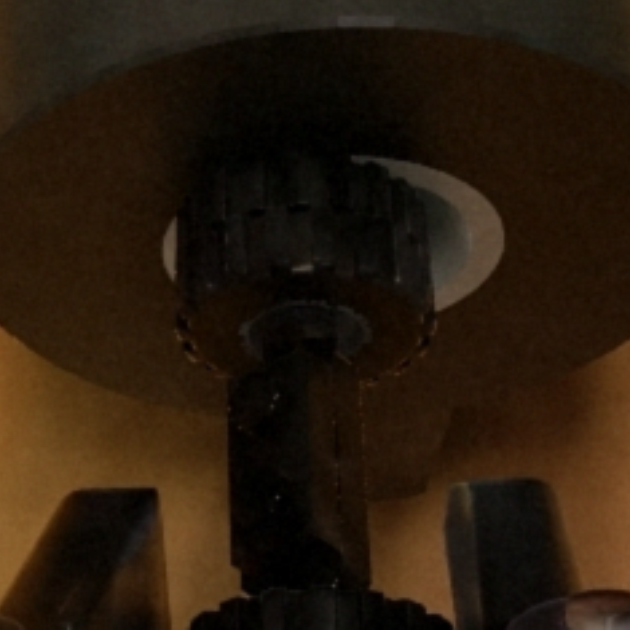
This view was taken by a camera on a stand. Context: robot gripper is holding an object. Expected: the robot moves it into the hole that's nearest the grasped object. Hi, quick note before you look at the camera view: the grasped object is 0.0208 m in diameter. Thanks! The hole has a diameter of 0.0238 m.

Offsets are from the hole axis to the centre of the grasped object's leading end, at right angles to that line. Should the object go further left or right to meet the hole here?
right
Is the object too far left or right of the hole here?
left
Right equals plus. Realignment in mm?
2.5 mm
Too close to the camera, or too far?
Too close.
